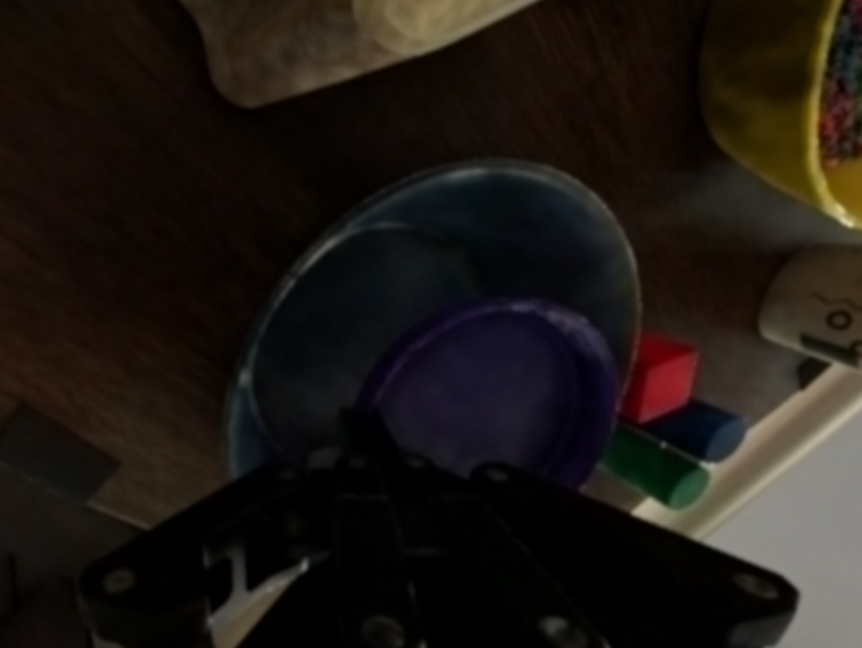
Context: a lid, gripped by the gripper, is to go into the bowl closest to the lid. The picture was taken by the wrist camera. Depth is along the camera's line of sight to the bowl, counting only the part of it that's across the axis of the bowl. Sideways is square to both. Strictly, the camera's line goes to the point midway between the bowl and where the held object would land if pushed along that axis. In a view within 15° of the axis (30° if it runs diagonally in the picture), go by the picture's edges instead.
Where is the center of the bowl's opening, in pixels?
(445, 416)

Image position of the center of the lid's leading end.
(466, 422)

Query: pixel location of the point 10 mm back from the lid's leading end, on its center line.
(481, 433)

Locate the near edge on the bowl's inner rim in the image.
(278, 296)

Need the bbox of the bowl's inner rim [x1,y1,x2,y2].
[231, 171, 624, 586]

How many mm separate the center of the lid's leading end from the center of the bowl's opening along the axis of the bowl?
9 mm

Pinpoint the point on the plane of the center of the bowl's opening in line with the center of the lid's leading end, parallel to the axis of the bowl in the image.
(451, 411)

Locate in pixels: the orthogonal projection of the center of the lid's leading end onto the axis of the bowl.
(460, 427)

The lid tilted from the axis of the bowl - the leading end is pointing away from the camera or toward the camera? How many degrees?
8 deg away

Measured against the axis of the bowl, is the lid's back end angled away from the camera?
no

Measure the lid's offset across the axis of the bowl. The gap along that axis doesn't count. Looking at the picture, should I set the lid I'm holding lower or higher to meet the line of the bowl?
lower

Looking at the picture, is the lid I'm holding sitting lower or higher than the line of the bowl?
higher
